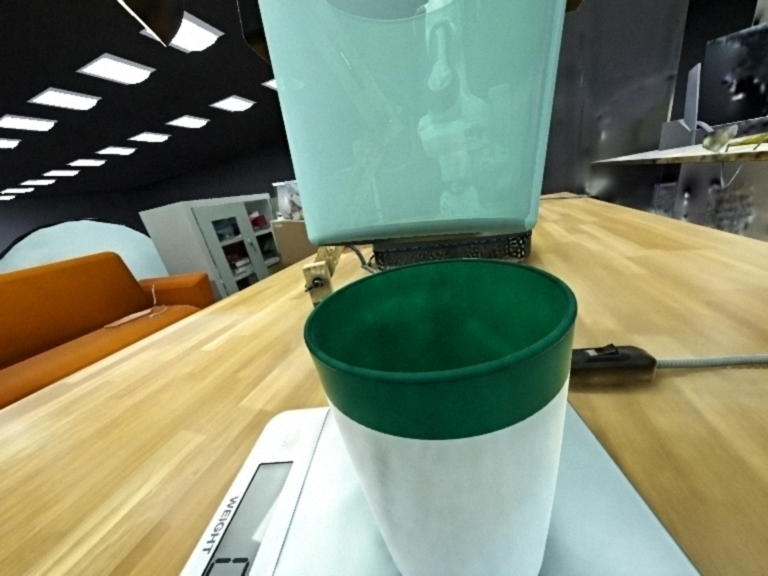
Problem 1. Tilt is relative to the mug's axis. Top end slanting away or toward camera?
away

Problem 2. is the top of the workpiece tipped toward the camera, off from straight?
no

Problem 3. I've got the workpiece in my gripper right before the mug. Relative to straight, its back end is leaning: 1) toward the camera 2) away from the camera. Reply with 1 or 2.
2

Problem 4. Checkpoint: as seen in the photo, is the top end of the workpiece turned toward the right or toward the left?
right

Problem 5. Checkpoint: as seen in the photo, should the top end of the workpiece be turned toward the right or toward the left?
left
